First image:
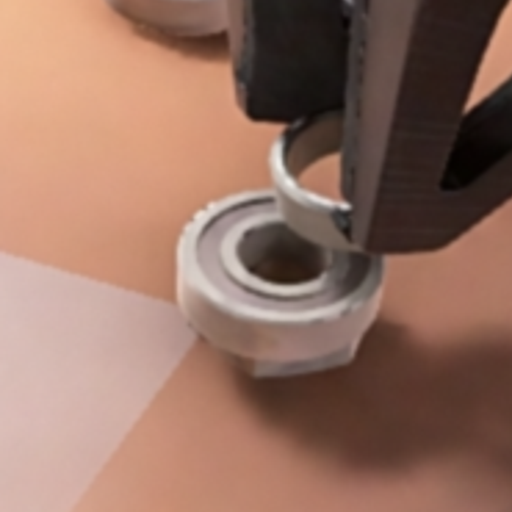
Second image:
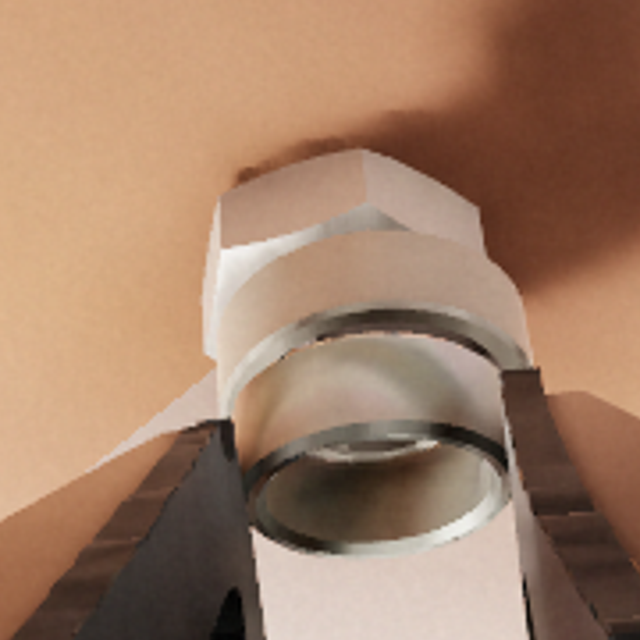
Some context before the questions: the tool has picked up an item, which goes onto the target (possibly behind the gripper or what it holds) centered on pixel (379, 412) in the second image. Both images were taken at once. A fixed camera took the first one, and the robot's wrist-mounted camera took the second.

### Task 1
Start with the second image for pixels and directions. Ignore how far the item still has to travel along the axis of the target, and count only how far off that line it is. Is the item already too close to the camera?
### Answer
Yes
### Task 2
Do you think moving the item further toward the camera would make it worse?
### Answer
Yes
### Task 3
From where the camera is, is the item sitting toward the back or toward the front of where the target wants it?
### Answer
front
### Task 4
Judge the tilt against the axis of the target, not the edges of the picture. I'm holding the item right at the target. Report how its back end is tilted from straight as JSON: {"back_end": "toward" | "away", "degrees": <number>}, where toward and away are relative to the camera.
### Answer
{"back_end": "away", "degrees": 9}
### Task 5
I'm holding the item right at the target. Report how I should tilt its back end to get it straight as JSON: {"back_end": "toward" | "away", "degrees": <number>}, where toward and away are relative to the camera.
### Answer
{"back_end": "toward", "degrees": 9}
